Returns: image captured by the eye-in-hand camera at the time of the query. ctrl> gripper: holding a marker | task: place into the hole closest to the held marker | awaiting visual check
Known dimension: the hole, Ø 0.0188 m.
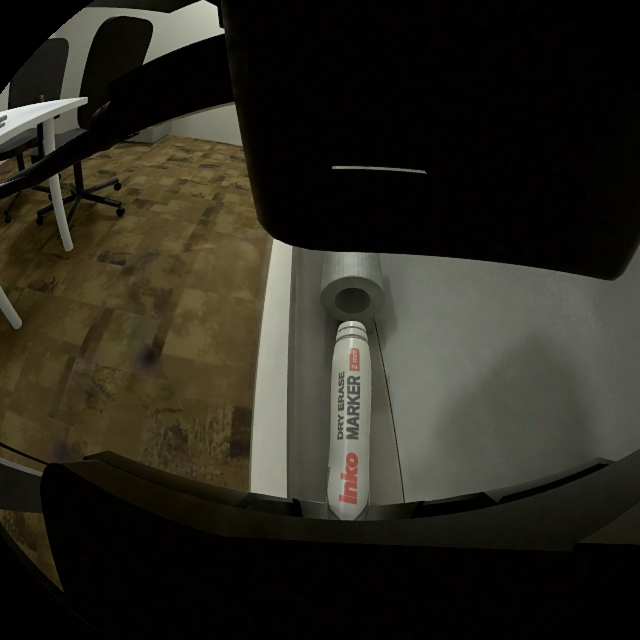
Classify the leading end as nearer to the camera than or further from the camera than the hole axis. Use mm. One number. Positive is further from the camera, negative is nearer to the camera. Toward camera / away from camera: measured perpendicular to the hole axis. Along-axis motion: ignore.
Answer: -0.7
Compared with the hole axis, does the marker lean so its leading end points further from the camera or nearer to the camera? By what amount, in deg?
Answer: nearer, 2°
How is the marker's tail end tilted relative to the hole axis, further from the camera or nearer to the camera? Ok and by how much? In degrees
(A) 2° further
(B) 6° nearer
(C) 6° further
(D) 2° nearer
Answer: A
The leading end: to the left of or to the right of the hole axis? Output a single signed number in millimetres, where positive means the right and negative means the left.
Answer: -0.5
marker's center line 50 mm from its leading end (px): [350, 434]
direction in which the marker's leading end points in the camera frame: [0.07, -0.77, 0.63]
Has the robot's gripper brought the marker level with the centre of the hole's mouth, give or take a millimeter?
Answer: no
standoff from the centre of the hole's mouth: 19.5 mm
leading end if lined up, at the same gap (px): [352, 330]
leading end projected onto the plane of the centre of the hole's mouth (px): [351, 300]
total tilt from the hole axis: 2°
